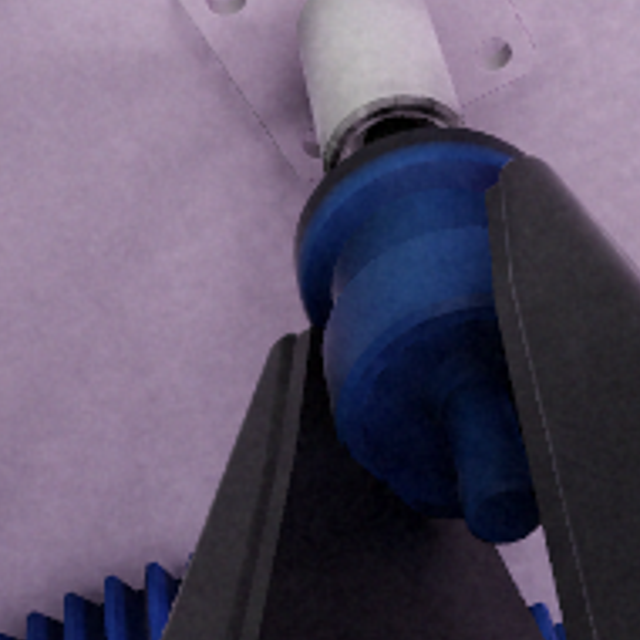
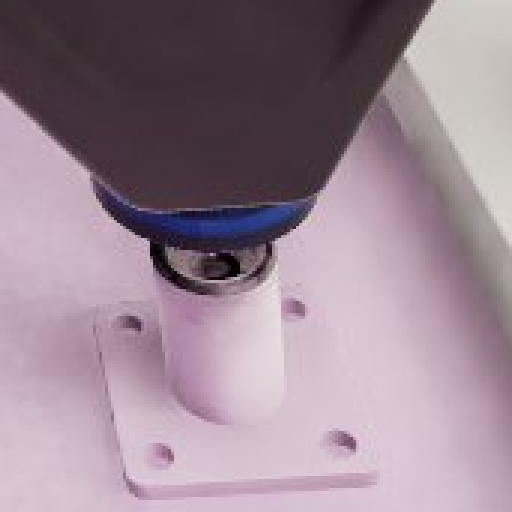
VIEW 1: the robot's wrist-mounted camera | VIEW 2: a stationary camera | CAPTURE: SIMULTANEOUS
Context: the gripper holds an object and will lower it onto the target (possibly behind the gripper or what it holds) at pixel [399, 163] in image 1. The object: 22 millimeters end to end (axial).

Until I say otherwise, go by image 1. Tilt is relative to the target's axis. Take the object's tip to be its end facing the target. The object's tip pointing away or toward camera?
away
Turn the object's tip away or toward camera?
toward
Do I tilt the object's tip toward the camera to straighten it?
Yes.
